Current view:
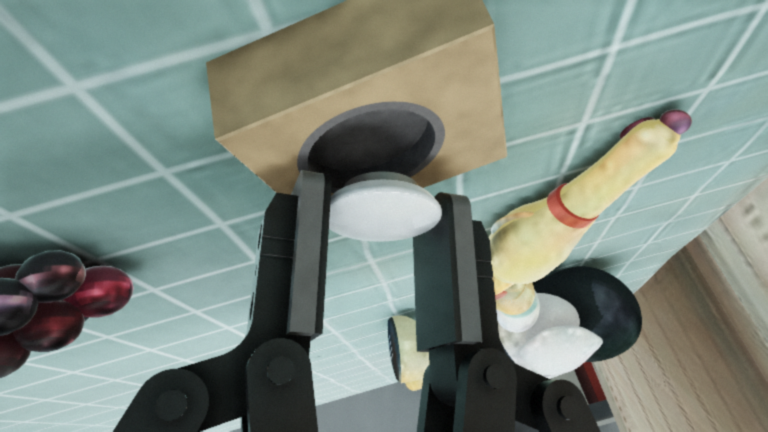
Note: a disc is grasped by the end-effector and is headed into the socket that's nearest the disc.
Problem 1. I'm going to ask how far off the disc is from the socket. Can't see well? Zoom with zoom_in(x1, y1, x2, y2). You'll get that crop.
zoom_in(250, 80, 480, 310)
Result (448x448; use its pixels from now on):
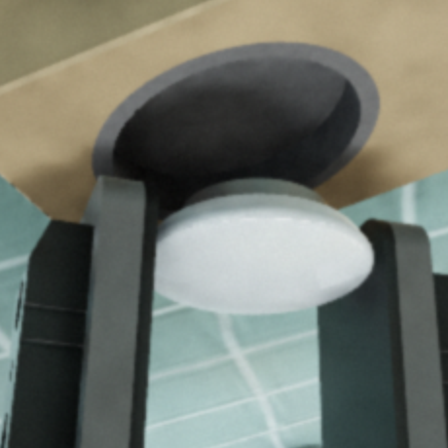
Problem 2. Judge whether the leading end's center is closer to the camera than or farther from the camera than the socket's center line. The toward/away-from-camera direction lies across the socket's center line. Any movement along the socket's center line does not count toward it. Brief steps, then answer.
Leading end at (255, 215), socket at (238, 143)
Gap along the axis ≈ 7.5 mm
Pushed straight in, it lands at (241, 168)
Its miss has a component of 24.4 px farther from the camera
Scale that way ≈ 4.19 px/mm
Offset = 24.4 / 4.19 = 5.8 mm
Final answer: Farther
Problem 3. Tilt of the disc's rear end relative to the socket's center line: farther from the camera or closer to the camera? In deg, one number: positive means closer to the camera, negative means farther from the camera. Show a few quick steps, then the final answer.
If it were straight, the disc would be seen about 61° from end-on
It's seen about 62° from end-on
Its rear end leans 62 - 61 = 1° farther from the camera, so its leading end points closer to the camera
Final answer: -1
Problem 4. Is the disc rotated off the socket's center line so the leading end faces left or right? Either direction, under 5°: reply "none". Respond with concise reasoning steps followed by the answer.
Leading end at (255, 215)
10 mm back along its center line: (256, 286)
If it were straight, that would be at (274, 283)
The difference has a component of 18.3 px left
At about 8.01 px/mm, that's 18.3 / 8.01 = 2.3 mm
Its rear end leans asin(2.3 / 10) = 13° that way, so its leading end points right
Final answer: Right
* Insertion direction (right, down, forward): [-0.25, -0.86, 0.44]
